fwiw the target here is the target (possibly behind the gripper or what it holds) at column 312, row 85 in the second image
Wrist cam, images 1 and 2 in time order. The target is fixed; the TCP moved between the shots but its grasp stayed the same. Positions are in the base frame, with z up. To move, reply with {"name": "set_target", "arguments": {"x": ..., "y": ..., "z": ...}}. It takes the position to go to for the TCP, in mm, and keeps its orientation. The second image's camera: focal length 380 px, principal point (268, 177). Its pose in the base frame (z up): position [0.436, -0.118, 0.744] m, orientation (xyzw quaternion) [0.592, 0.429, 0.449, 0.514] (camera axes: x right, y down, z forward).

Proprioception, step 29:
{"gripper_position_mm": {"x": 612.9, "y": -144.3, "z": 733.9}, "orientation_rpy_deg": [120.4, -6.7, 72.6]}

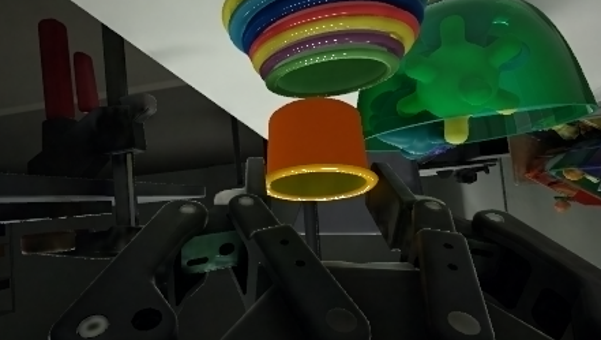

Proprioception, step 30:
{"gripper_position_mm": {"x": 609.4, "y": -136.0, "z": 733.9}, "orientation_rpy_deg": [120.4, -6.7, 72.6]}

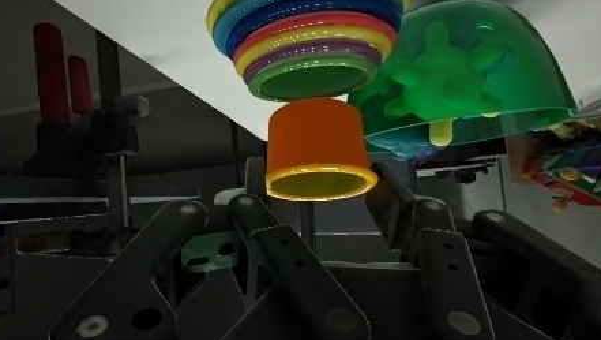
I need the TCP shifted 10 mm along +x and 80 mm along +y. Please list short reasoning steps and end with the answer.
Now at {"x": 609.4, "y": -136.0, "z": 733.9}
Move by {"x": 10.0, "y": 80.0, "z": 0.0}
x: 609.4 + 10.0 = 619.4
y: -136.0 + 80.0 = -56.0
z: 733.9 + 0.0 = 733.9
Answer: {"name": "set_target", "arguments": {"x": 619.4, "y": -56.0, "z": 733.9}}
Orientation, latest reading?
[120.4, -6.7, 72.6]
